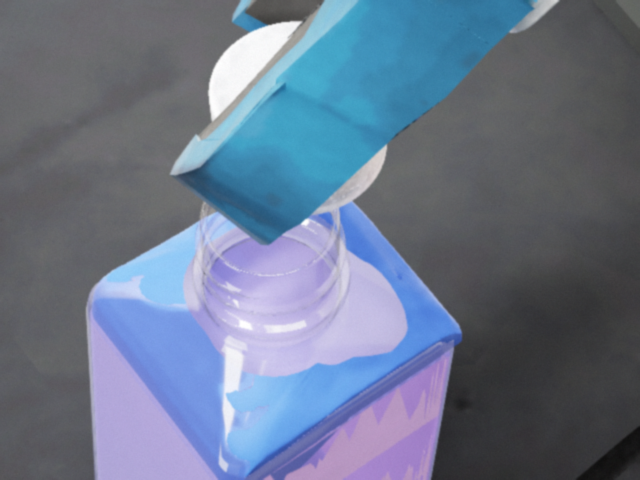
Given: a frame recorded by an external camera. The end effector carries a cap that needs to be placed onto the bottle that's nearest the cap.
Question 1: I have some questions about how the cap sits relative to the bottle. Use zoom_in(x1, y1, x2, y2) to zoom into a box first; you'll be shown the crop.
zoom_in(170, 70, 510, 410)
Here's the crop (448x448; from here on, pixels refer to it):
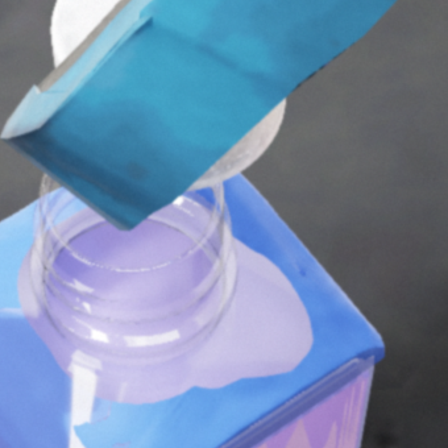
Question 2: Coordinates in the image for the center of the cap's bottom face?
[172, 101]
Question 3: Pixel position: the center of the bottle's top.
[131, 192]
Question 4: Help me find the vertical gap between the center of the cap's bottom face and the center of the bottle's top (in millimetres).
8.8
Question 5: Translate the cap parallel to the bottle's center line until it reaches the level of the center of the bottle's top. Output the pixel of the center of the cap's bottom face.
[170, 129]
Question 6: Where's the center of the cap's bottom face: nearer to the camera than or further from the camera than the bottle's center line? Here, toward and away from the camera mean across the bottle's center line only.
Further
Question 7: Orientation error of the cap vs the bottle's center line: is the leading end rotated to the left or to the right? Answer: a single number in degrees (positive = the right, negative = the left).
7
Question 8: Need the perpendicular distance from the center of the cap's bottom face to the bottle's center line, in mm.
15.6
